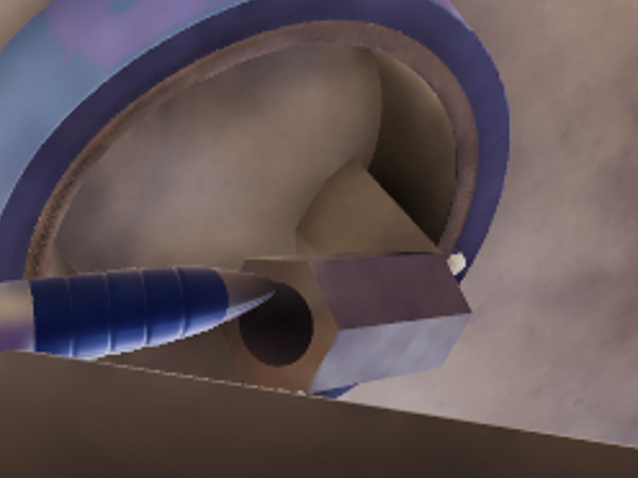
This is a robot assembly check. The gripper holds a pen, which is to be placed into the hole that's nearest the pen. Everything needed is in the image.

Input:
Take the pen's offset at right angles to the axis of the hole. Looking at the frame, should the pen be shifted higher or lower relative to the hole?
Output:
Lower
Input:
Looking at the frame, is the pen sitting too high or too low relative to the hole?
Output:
Too high
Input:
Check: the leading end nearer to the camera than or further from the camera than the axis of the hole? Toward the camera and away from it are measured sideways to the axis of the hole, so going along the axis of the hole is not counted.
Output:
nearer
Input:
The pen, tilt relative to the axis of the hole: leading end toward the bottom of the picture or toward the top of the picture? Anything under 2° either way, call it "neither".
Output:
up
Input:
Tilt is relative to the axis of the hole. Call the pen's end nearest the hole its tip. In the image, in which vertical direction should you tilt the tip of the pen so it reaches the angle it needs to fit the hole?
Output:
Down
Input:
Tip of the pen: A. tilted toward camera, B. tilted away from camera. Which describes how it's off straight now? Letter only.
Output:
A
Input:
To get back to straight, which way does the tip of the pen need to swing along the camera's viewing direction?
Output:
Away from the camera
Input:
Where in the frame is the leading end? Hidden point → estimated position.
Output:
[268, 287]
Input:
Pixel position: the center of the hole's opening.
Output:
[275, 324]
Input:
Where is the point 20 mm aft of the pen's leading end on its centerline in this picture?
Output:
[175, 301]
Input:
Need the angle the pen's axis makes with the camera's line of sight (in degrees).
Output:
39
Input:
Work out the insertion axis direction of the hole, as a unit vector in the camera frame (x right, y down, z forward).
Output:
[0.67, 0.01, 0.74]
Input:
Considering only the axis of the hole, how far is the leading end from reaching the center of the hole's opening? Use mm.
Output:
3 mm
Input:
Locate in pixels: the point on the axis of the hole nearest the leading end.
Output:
[264, 325]
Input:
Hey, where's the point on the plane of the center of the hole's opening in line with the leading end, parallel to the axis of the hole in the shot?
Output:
[278, 286]
